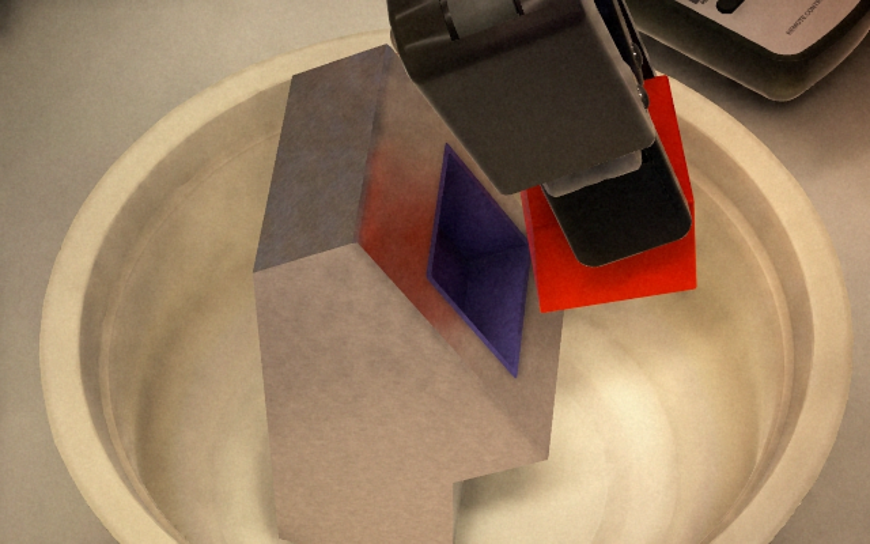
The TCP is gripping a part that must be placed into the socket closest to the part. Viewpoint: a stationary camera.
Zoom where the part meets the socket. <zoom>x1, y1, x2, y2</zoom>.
<zoom>330, 0, 770, 440</zoom>
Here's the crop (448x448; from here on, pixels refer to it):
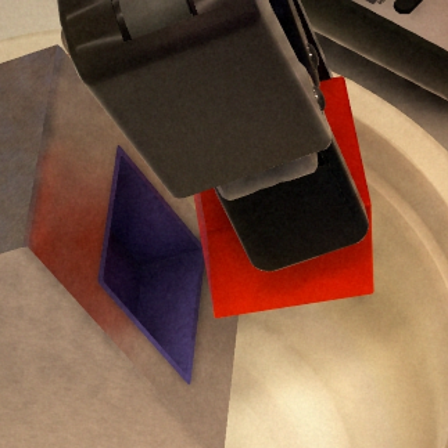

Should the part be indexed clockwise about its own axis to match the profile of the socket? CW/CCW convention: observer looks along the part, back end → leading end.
Yes

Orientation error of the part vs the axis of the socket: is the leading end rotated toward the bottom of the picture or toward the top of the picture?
Up

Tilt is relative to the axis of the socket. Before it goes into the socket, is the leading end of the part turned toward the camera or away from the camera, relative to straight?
toward

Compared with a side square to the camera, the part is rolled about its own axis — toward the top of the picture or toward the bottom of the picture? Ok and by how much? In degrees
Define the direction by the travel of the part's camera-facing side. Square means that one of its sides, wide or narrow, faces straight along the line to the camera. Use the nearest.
Up, 35°

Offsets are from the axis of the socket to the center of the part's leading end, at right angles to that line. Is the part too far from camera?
No

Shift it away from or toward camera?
Away

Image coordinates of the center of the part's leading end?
(199, 210)

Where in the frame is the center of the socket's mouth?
(153, 265)

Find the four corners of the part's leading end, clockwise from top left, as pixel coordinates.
(183, 99), (206, 230), (214, 320), (192, 192)

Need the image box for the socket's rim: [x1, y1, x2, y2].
[102, 154, 201, 375]

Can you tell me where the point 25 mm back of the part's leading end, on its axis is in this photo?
(334, 191)

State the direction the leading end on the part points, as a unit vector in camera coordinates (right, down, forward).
[-0.99, 0.14, 0.00]

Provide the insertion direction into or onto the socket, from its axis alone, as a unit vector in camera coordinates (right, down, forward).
[-0.85, 0.25, 0.46]

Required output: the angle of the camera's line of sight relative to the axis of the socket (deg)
64°

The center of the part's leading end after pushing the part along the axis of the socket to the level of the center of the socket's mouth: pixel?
(137, 229)

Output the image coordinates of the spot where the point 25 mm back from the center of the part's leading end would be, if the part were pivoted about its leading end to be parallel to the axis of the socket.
(320, 174)

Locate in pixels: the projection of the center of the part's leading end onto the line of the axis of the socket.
(215, 247)
